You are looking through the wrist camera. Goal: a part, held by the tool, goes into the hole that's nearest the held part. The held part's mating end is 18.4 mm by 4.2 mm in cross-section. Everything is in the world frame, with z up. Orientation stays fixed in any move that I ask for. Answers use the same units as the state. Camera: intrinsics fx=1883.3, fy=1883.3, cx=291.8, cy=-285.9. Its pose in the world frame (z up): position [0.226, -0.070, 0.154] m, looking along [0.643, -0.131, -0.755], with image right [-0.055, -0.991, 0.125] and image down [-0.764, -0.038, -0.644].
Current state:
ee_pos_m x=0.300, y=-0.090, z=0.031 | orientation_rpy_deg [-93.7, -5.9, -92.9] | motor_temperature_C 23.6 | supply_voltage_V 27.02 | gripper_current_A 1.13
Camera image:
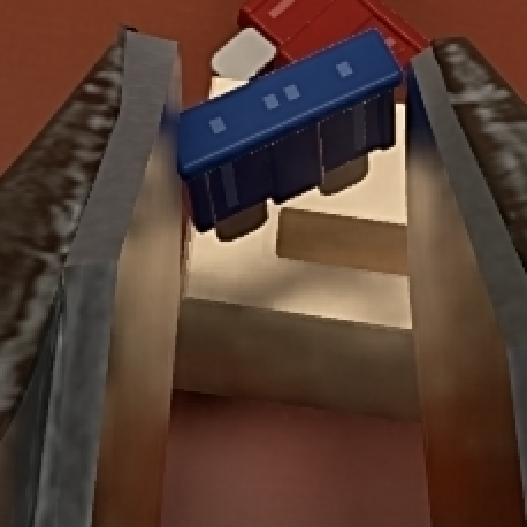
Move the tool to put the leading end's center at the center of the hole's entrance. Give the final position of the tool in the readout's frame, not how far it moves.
x=0.304, y=-0.100, z=0.015
